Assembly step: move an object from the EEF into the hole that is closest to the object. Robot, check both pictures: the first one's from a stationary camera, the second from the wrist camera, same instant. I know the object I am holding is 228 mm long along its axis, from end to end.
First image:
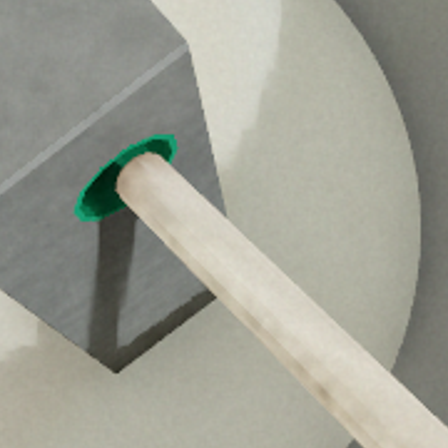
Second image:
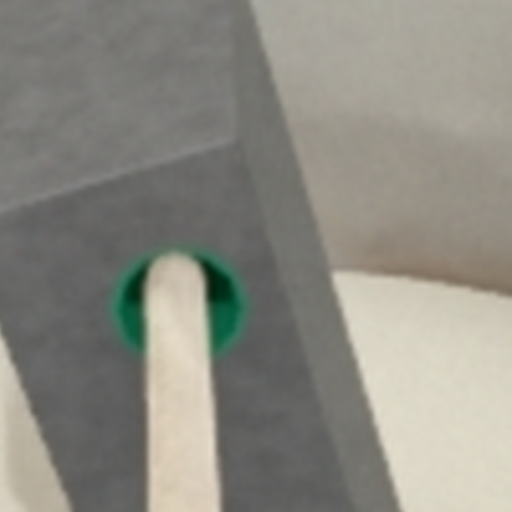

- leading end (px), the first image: (136, 173)
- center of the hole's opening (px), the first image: (126, 179)
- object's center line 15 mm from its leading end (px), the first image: (242, 278)
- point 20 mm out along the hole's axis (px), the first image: (258, 343)
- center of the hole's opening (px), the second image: (179, 308)
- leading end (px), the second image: (175, 279)
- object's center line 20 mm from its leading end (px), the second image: (177, 352)
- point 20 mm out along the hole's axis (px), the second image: (183, 437)
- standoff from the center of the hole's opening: 1.6 mm
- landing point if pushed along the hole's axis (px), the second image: (174, 269)
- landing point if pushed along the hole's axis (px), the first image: (125, 160)

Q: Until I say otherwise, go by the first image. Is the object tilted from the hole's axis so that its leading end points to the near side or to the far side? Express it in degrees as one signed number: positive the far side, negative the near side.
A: 14

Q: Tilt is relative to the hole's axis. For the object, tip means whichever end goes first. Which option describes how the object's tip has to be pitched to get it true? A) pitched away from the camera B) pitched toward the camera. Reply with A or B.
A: B

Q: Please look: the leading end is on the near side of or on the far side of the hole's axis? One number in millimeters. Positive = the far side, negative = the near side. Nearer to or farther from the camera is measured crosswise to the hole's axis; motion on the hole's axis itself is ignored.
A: -3.8

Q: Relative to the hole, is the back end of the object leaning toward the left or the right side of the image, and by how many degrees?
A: Toward the right side, 5 degrees

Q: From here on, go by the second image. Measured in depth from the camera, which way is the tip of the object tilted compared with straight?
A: Away from the camera
